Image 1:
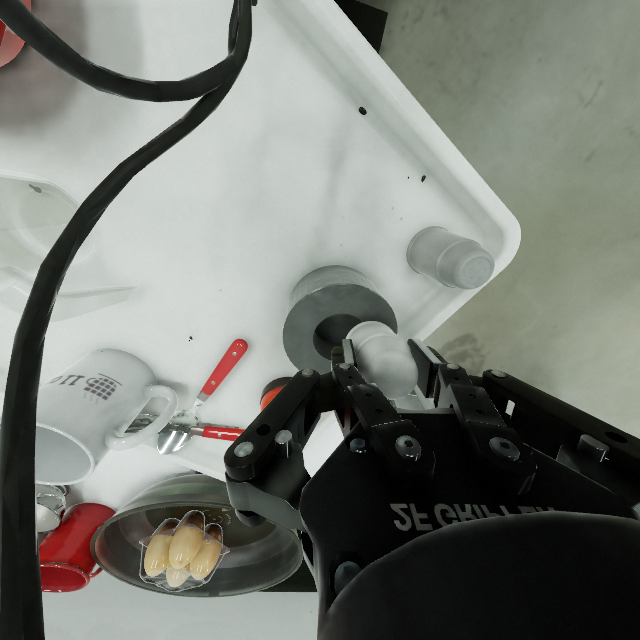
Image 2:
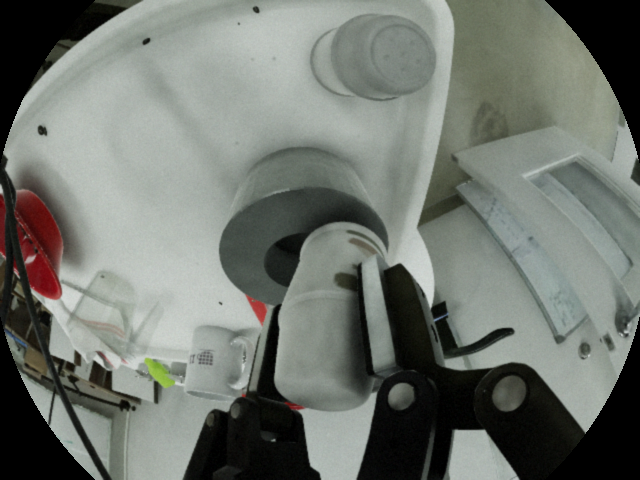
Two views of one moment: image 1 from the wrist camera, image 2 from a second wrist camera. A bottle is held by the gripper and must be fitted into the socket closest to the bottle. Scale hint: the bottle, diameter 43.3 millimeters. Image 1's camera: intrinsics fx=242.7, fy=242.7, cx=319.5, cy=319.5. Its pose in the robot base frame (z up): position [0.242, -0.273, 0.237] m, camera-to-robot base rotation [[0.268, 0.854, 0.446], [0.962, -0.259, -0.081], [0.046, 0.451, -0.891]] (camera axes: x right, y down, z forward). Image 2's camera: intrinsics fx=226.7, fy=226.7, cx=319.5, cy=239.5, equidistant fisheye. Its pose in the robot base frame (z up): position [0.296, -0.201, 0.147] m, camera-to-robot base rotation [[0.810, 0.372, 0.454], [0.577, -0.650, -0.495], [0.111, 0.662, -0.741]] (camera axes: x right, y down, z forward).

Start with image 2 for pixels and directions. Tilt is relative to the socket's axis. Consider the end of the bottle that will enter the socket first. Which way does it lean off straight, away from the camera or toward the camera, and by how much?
Away from the camera, 15°
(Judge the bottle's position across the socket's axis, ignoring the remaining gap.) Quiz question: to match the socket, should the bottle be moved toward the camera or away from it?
Away from it
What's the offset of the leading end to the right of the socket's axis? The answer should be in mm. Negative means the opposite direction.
+20.2
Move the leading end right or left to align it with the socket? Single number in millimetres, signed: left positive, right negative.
+20.2
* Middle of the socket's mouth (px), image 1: [340, 338]
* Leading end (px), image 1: [370, 347]
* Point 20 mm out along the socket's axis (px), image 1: [343, 352]
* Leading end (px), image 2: [343, 261]
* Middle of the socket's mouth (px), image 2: [305, 264]
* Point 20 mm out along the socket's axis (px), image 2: [308, 293]
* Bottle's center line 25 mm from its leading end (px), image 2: [338, 295]
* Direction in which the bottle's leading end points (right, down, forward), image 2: [0.17, -0.47, 0.86]
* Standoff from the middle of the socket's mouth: 12.2 mm
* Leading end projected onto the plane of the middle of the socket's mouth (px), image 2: [339, 244]
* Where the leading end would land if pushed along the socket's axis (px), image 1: [367, 339]
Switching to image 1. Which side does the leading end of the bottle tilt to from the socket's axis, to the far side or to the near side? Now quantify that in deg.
21 deg to the far side
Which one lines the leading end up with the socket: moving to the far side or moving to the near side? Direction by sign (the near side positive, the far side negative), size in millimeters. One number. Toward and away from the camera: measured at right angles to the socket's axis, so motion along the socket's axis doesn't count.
+8.8
